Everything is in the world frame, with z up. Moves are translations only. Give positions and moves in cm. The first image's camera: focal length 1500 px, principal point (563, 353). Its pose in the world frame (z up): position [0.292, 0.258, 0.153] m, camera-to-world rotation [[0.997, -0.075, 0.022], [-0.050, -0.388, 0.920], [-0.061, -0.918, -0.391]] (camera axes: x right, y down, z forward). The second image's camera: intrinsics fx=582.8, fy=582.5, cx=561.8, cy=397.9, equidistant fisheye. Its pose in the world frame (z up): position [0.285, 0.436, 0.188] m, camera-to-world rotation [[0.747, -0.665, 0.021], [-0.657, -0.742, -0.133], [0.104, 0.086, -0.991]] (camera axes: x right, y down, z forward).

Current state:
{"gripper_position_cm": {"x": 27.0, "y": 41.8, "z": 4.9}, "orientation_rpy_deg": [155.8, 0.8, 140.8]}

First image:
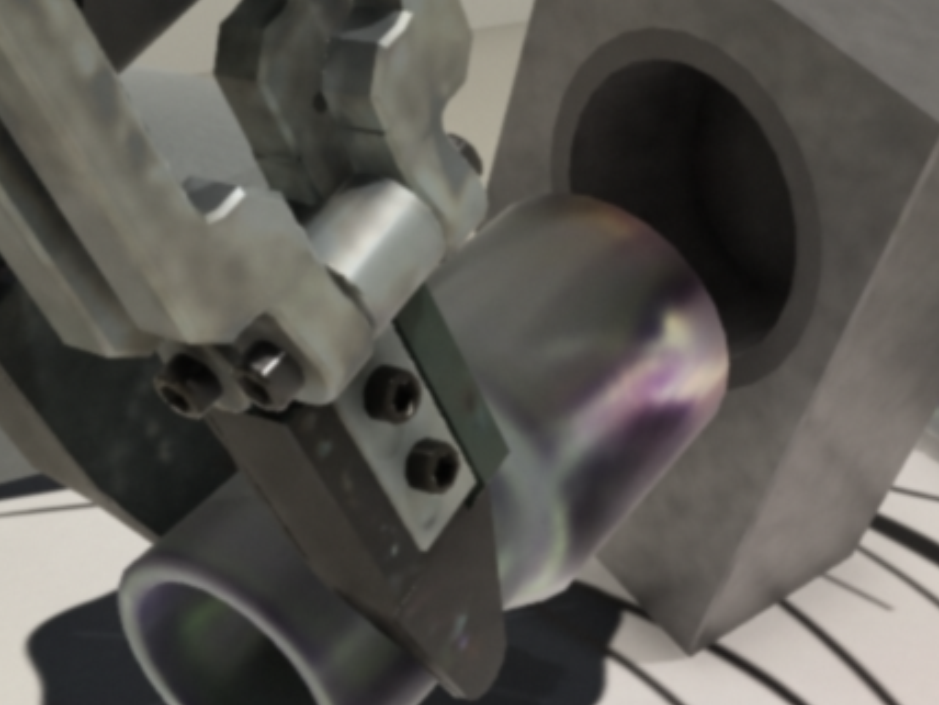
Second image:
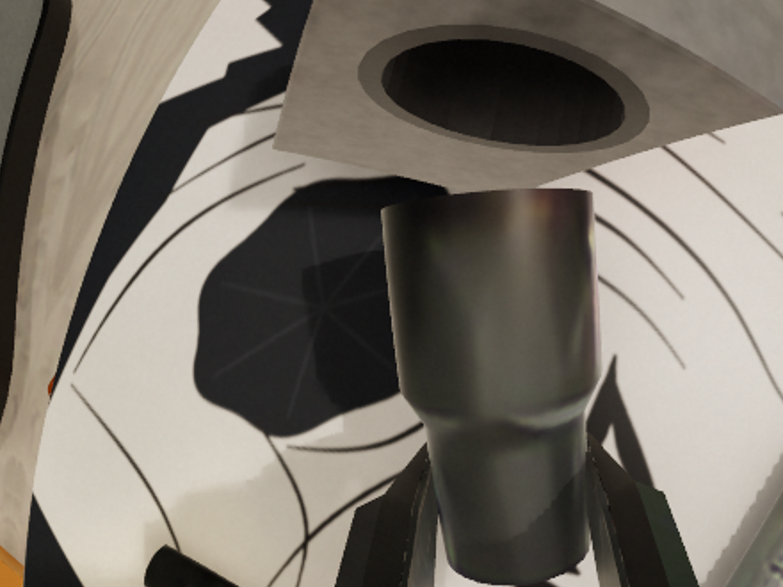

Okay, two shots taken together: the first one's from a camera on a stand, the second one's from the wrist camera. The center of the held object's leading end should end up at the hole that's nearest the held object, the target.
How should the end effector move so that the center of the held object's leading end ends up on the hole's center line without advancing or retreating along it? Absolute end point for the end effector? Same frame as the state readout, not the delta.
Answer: {"x": 27.0, "y": 41.8, "z": 6.2}

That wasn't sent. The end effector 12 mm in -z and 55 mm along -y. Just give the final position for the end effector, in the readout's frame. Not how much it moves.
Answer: {"x": 27.0, "y": 36.3, "z": 3.7}

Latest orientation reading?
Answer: [155.8, 0.8, 140.8]
